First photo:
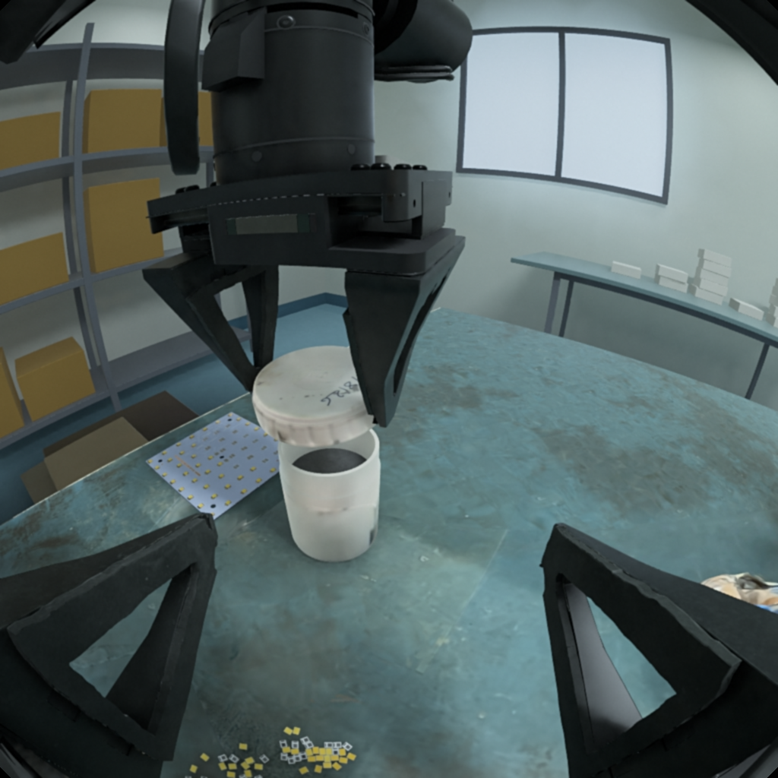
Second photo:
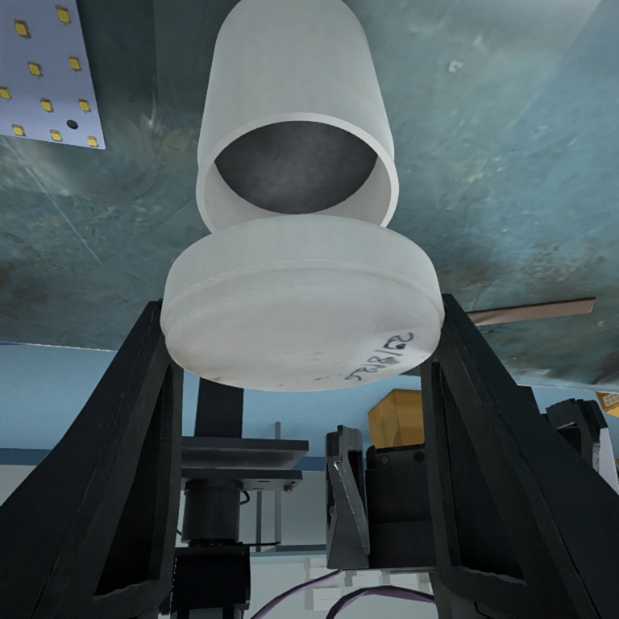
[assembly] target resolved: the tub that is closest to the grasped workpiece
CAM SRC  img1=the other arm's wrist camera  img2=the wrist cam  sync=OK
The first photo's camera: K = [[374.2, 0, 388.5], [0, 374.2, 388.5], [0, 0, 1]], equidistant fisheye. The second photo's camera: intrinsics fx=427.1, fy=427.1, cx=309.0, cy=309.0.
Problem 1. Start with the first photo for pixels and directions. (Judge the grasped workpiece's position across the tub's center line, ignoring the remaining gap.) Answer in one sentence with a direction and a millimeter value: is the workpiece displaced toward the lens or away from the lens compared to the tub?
It is displaced 4.0 mm toward the lens.

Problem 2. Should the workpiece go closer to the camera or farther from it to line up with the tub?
Farther

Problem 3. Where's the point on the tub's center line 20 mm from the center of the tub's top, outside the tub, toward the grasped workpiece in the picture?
(326, 410)

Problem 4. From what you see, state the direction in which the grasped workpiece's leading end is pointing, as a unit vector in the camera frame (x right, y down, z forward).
[0.01, 0.83, 0.56]

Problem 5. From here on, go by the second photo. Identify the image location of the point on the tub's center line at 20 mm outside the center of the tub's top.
(300, 263)

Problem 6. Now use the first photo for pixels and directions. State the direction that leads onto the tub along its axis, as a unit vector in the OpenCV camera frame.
[-0.04, 0.88, 0.47]

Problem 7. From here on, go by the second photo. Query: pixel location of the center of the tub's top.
(298, 205)

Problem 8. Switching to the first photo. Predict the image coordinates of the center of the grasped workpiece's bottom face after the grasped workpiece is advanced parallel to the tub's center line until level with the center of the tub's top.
(324, 447)

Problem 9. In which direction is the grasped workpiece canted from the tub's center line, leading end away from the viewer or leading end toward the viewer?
Away

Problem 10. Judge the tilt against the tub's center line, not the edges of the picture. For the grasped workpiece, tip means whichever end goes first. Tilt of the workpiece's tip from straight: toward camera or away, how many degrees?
Away, 6°

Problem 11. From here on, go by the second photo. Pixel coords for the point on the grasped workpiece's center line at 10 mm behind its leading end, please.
(303, 333)

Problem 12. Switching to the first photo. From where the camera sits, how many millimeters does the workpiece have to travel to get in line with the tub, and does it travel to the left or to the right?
2.1 mm, to the right

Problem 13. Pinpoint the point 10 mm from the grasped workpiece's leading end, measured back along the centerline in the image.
(319, 385)

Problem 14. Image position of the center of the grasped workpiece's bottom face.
(321, 403)

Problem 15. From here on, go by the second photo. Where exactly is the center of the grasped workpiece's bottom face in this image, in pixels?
(302, 295)

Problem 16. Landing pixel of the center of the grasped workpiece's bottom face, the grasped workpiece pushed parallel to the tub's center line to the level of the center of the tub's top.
(299, 217)

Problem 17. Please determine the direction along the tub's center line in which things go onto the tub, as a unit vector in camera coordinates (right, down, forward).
[-0.04, -0.84, 0.55]

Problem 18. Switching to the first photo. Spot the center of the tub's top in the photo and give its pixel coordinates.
(328, 442)

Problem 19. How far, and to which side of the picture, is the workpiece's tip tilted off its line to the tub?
4° to the right

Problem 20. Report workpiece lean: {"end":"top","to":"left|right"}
{"end":"top","to":"left"}

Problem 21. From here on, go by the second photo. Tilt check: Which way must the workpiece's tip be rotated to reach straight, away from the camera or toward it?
The tip must be rotated 7° away from the camera.
